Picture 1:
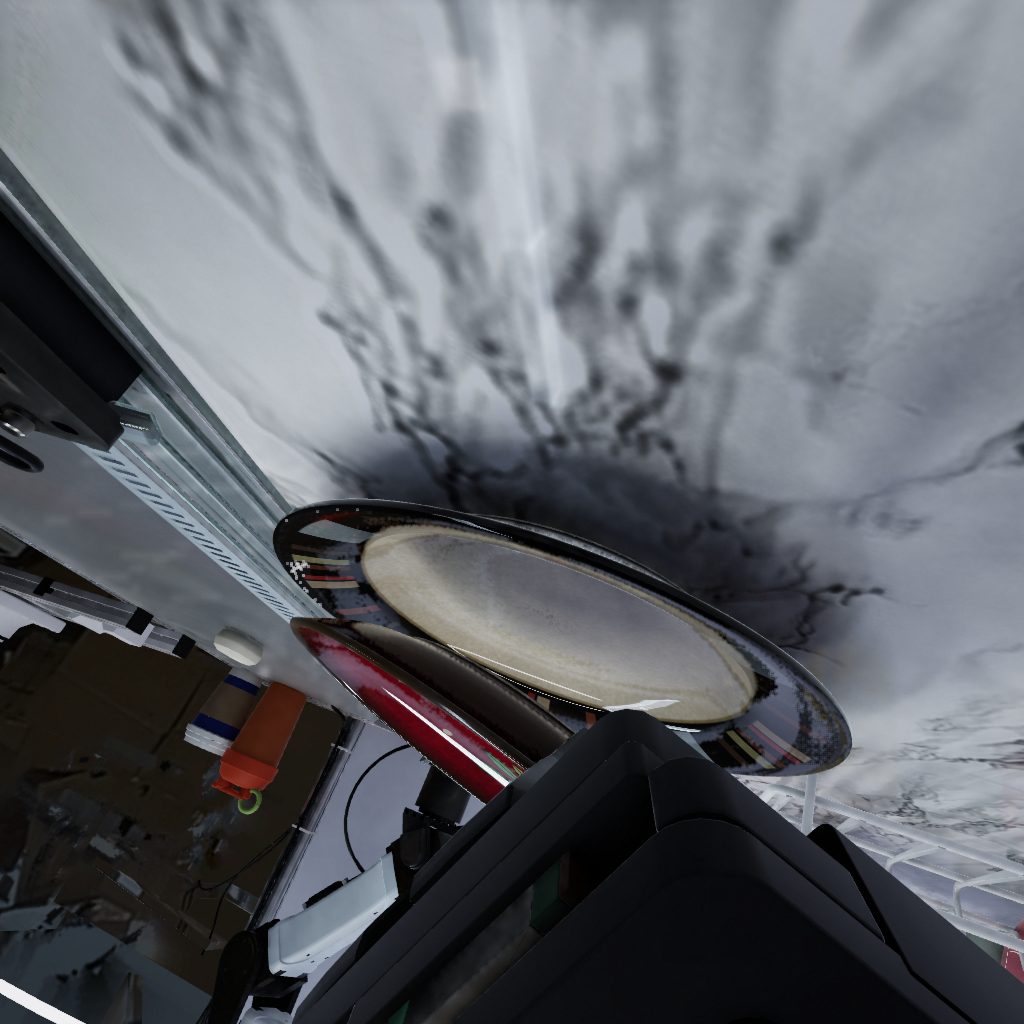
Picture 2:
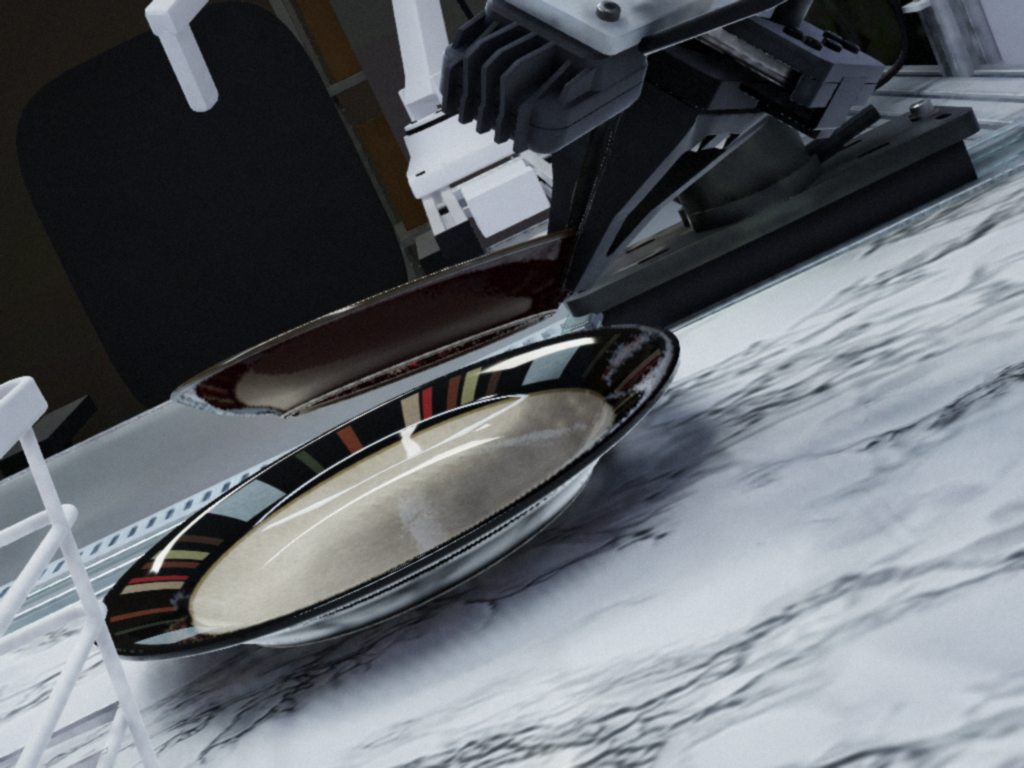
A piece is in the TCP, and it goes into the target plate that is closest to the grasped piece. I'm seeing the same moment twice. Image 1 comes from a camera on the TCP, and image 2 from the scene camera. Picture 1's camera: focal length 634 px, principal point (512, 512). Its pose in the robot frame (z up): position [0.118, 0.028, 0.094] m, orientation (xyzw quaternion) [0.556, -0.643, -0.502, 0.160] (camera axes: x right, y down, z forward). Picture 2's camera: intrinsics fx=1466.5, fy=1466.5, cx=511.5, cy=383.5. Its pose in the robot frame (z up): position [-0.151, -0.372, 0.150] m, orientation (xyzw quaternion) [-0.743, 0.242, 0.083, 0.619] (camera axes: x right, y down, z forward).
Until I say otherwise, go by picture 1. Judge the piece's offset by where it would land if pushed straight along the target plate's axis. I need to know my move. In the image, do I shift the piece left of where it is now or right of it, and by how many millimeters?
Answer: Left of it, 3.2 mm
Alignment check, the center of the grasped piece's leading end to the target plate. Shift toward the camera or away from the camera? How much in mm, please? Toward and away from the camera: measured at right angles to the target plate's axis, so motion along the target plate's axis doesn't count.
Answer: Away, 30.1 mm
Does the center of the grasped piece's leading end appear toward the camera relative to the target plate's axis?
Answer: Yes
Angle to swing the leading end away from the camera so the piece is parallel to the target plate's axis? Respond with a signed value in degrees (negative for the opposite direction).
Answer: -1.3
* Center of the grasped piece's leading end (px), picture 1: (521, 730)
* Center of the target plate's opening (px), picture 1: (534, 666)
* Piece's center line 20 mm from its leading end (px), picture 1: (486, 783)
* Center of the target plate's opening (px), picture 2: (383, 470)
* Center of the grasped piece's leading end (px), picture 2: (421, 366)
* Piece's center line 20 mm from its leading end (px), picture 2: (399, 311)
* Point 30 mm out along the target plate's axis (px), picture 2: (345, 395)
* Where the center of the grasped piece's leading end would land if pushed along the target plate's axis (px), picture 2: (458, 442)
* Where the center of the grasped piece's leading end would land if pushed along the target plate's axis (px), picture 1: (549, 649)
